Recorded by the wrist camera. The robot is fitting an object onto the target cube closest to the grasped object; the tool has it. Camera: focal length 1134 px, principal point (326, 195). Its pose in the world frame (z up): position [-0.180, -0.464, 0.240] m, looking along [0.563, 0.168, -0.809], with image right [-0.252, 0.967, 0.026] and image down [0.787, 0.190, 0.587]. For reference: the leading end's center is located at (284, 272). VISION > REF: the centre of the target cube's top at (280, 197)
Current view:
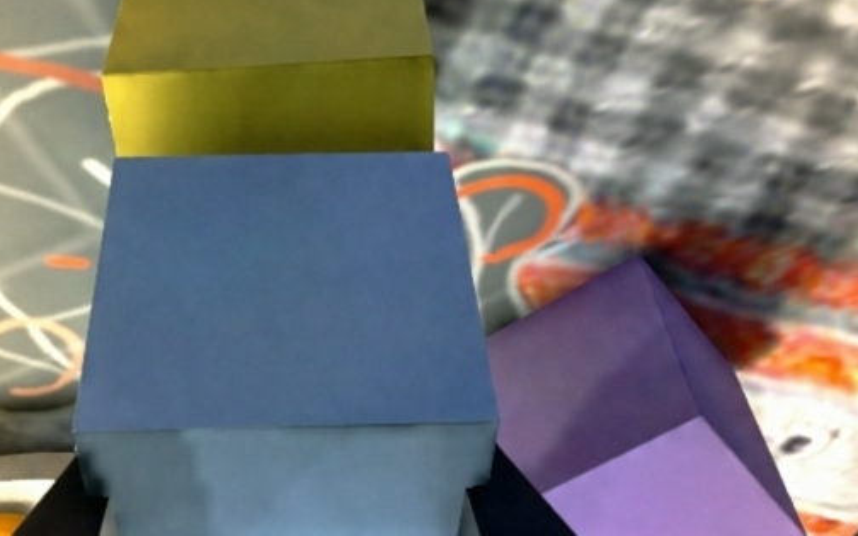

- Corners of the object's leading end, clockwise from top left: (113, 155), (449, 149), (425, 368), (145, 375)
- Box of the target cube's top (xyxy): [98, 52, 436, 320]
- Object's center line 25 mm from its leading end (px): (286, 372)
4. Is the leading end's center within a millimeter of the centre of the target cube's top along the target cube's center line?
No
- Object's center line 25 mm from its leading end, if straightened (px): (283, 363)
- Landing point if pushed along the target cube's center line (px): (284, 234)
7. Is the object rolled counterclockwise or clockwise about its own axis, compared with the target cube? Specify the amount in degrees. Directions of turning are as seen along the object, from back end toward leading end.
Clockwise, 3.8°
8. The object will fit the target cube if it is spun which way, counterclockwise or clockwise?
counterclockwise
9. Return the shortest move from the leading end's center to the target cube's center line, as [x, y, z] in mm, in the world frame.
[-8.8, -3.0, 0.0]
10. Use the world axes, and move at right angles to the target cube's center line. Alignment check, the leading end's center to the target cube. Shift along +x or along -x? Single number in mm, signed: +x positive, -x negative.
-8.8
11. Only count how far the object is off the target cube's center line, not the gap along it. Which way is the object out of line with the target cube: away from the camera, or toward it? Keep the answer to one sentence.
It is out of line away from the camera.
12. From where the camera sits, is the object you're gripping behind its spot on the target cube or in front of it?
Behind
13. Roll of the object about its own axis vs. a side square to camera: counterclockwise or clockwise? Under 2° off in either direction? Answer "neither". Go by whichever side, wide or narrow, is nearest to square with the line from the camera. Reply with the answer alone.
neither
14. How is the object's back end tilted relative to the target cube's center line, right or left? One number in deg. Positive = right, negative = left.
1.1
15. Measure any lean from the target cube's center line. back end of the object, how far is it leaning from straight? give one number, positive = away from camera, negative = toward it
+5.9°
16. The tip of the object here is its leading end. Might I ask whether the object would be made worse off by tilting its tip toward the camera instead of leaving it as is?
Yes
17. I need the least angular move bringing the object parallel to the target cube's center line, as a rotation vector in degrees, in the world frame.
[2, -5, 0]
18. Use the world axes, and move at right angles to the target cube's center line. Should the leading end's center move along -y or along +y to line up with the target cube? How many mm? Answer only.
-y, 3.0 mm
